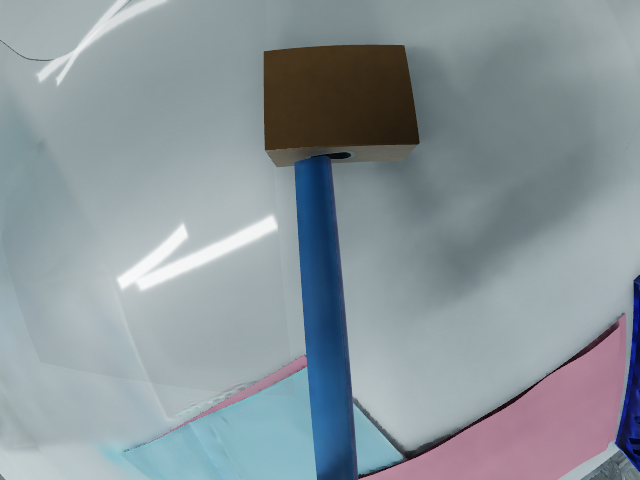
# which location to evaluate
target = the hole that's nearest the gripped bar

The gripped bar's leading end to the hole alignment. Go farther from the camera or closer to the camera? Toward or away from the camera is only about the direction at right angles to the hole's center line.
farther
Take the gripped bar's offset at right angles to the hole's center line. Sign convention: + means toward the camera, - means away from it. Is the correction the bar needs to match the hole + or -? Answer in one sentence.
The correction is -.
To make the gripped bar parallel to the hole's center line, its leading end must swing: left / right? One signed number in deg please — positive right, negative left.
1.4
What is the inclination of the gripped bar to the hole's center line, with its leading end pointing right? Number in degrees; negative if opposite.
-1.4
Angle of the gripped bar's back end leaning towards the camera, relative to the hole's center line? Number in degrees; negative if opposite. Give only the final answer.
15.4
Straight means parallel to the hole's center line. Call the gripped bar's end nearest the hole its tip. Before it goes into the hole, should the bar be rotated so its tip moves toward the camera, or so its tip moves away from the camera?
It should be rotated so its tip moves toward the camera.
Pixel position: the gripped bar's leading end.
(312, 162)
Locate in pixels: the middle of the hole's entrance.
(330, 156)
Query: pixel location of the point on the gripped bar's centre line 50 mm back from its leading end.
(324, 305)
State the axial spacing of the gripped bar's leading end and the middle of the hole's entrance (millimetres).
3.1 mm
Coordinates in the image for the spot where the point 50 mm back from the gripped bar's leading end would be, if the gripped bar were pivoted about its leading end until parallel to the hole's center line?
(321, 303)
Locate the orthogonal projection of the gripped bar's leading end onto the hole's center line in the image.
(331, 164)
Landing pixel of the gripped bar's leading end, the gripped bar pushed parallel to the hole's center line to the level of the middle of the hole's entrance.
(312, 153)
